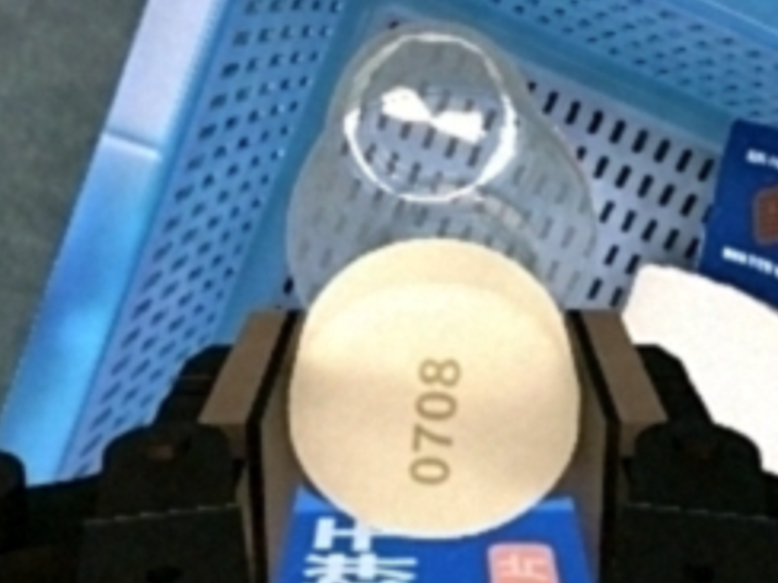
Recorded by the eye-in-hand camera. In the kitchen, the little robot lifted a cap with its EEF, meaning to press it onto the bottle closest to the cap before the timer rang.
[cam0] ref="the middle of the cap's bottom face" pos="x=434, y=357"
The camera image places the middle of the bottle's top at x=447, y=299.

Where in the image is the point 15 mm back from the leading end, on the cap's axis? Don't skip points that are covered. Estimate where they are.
x=434, y=416

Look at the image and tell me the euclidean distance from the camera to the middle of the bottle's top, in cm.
18.8 cm

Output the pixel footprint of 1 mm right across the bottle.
6.2

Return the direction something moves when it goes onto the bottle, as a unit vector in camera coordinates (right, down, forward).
[-0.02, -0.27, 0.96]

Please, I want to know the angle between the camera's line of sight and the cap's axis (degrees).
29 deg

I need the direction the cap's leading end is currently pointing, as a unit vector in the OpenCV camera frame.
[-0.01, -0.39, 0.92]

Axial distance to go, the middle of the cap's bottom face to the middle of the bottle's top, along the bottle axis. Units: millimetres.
32 mm

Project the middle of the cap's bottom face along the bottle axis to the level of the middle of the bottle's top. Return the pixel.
x=432, y=282

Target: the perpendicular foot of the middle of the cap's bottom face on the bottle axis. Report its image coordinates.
x=452, y=376

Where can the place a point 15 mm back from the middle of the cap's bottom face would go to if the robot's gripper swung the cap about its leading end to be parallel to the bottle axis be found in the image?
x=435, y=403

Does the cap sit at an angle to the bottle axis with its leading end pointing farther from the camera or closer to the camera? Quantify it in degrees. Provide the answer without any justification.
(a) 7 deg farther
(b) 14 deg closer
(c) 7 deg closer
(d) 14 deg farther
c

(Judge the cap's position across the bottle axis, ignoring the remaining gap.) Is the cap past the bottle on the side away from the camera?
No

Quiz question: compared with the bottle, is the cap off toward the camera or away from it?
Toward it
